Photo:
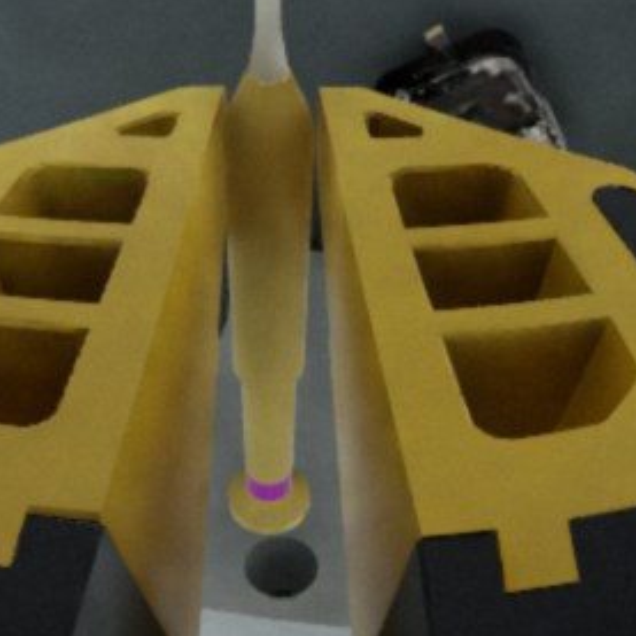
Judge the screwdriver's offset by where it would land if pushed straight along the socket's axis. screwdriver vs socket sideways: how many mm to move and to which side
1.9 mm, right
